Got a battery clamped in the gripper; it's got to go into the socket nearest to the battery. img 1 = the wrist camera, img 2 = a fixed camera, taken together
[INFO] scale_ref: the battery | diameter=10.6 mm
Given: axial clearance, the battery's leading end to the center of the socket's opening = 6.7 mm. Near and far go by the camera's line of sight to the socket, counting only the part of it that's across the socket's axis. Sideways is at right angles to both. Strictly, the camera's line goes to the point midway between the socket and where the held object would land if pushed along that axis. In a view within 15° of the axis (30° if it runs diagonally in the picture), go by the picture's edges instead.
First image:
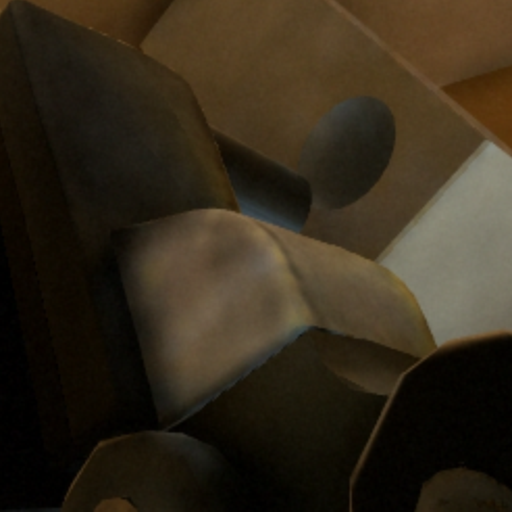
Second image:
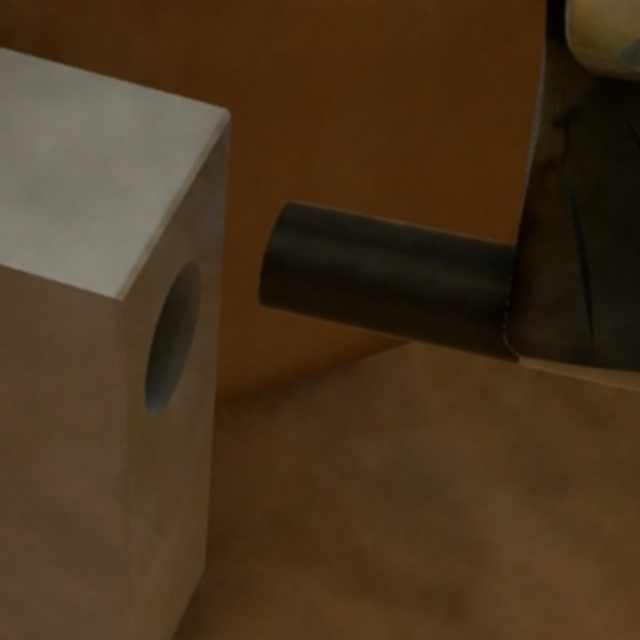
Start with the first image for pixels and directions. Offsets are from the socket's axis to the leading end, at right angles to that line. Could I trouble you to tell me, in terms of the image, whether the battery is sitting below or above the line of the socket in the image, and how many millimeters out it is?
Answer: Below, 10.3 mm
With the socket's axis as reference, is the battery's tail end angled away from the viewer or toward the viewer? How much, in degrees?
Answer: Toward, 4°
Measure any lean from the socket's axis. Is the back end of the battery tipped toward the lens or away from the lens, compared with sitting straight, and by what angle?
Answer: Toward the lens, 4°
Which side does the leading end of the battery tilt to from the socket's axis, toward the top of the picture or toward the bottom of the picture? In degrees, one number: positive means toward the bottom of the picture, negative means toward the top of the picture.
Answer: -1
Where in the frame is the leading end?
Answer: (279, 213)
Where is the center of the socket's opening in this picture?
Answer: (344, 152)
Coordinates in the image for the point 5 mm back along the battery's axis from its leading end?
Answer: (251, 199)
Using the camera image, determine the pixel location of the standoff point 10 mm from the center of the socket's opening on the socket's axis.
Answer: (291, 117)
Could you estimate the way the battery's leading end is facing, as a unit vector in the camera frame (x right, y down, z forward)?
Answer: [0.71, 0.34, 0.62]
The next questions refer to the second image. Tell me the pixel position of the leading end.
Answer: (272, 254)
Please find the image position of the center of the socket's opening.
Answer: (173, 340)
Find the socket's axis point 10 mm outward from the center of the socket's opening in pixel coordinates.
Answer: (269, 368)
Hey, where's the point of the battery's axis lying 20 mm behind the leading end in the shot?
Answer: (473, 297)
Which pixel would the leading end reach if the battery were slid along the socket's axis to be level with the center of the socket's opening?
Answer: (207, 235)
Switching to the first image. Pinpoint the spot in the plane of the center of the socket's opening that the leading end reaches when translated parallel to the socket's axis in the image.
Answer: (315, 233)
